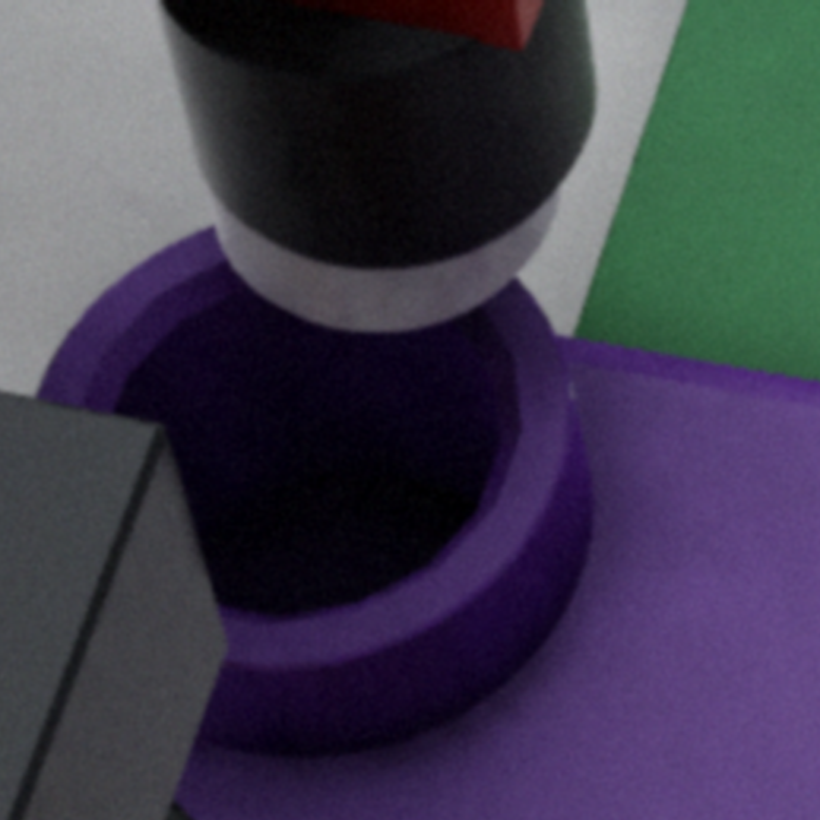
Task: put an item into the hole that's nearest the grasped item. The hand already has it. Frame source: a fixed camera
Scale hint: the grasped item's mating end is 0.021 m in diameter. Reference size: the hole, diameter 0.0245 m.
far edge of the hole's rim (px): (248, 259)
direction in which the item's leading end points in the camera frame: [0.07, 0.54, 0.84]
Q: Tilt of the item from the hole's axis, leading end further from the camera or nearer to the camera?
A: nearer
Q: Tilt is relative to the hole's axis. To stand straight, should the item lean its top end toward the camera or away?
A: toward
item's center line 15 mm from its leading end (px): (357, 44)
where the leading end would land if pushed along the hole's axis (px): (413, 294)
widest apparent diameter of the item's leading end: 338 px
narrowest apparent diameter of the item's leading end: 257 px
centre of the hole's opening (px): (297, 428)
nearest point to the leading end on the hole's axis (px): (270, 348)
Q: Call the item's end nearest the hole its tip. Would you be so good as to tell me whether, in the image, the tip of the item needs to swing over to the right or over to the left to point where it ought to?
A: It needs to swing 2.7° over to the right.
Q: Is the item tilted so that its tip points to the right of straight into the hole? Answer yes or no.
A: no
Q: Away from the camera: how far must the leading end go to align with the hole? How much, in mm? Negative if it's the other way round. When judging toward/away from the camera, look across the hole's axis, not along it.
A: -7.2
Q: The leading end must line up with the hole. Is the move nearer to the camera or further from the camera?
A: nearer
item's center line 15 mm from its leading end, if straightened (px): (349, 58)
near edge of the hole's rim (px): (348, 605)
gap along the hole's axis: 8.7 mm
